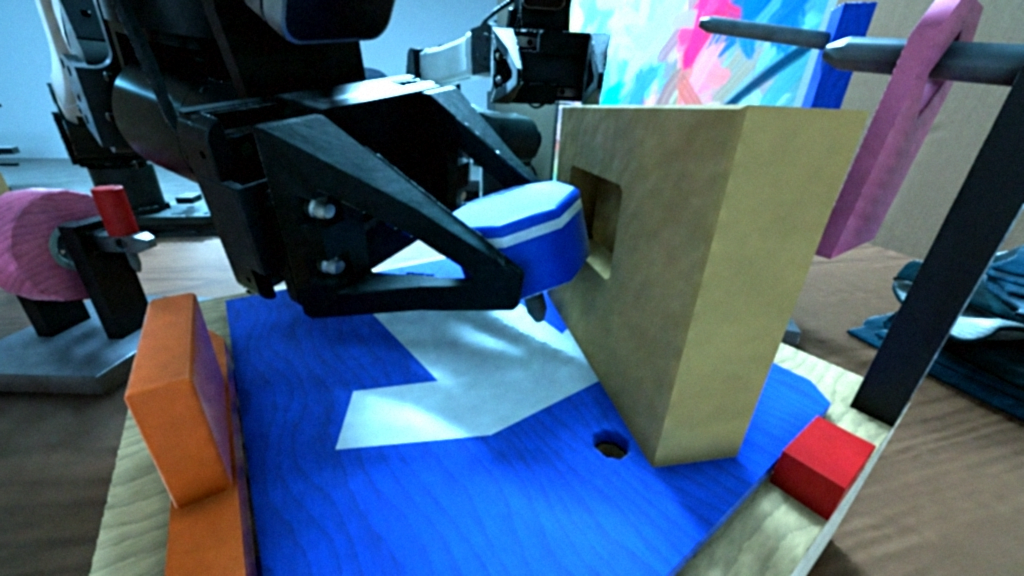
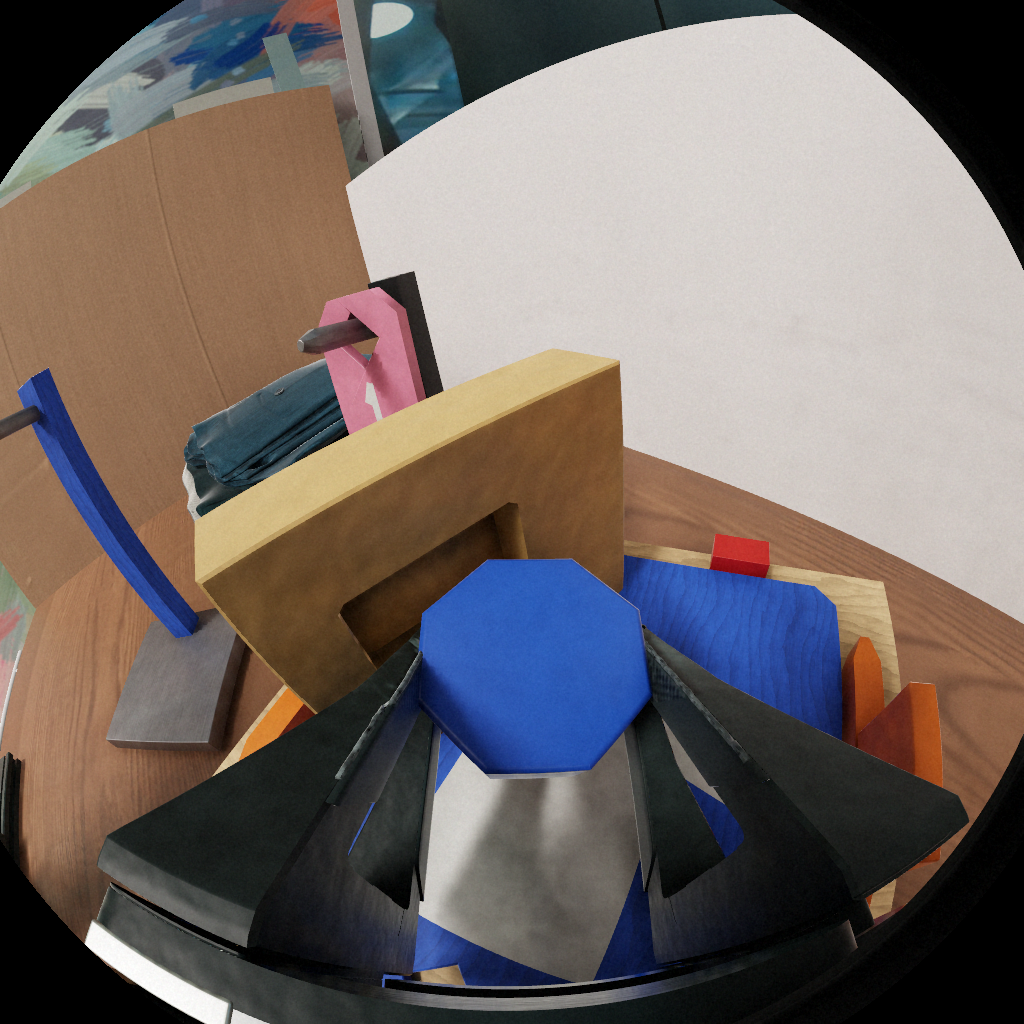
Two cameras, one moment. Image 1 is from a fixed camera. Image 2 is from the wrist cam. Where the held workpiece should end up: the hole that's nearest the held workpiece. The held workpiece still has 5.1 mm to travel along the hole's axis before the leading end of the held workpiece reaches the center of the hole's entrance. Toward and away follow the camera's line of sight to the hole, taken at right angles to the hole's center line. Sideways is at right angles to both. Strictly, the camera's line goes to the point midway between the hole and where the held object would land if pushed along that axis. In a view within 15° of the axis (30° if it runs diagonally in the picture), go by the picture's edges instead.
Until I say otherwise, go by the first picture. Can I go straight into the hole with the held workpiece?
Not yet. Swing the held workpiece's tail end 18° toward the top of the picture, pivoting on its leading end. Turn it 2° clockwise, as seen from its tail end. Then push it straight in.
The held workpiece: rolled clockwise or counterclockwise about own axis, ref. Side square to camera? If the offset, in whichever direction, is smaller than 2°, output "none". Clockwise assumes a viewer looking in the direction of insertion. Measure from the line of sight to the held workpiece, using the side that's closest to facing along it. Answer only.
Clockwise
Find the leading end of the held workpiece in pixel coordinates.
(574, 217)
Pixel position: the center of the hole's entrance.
(587, 217)
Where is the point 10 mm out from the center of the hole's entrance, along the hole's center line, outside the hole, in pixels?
(561, 217)
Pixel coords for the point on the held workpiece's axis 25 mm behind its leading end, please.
(509, 240)
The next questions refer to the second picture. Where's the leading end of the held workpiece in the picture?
(461, 609)
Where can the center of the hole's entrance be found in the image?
(449, 597)
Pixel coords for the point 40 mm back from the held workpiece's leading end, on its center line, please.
(595, 728)
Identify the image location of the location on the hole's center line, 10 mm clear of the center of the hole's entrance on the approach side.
(472, 620)
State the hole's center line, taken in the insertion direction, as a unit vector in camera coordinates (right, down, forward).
[-0.62, -0.38, 0.68]
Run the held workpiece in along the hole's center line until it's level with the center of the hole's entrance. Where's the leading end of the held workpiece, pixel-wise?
(449, 598)
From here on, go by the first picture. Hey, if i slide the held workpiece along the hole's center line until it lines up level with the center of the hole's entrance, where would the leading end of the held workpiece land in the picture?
(587, 217)
